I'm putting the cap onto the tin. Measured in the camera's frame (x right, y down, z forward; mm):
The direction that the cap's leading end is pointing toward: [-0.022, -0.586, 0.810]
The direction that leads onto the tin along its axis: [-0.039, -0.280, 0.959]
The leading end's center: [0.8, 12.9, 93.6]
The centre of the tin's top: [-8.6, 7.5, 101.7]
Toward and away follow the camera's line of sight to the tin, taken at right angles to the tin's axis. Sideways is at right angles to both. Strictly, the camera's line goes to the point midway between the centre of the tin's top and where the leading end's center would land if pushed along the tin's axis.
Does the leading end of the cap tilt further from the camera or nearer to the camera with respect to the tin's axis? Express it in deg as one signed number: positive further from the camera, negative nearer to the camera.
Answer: -20

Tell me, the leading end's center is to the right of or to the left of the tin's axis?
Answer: Right

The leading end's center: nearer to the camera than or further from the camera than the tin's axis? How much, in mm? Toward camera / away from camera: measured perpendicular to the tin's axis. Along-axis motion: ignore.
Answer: Further, 2.9 mm

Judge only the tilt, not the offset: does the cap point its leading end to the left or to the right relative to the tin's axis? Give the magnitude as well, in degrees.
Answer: Right, 1°
